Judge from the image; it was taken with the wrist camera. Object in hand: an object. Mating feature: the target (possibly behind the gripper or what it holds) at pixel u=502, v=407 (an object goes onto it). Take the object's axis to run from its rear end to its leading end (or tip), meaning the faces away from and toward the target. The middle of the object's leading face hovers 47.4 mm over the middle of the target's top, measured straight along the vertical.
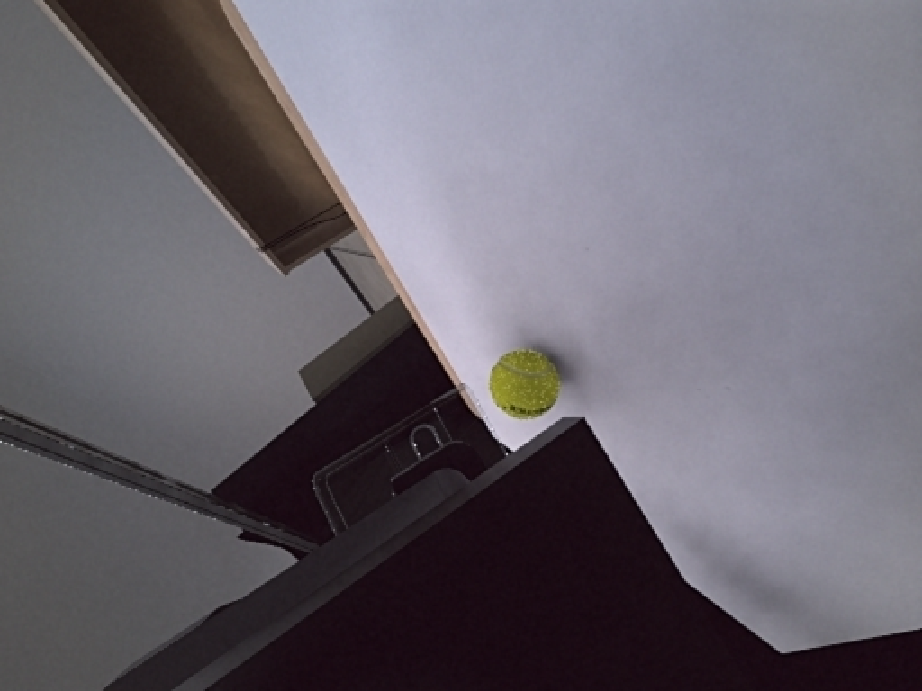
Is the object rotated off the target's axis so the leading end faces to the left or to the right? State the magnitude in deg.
right, 15°

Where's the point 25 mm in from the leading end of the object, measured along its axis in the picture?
(442, 462)

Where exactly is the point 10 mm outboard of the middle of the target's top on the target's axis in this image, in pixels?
(495, 415)

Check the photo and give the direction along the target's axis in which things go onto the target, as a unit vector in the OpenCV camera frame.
[0.69, -0.64, 0.33]

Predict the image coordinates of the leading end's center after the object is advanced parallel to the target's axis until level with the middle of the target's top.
(502, 406)

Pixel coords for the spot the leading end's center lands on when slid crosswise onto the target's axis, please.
(467, 446)

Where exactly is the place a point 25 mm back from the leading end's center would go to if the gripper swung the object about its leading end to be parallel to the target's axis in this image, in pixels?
(446, 469)
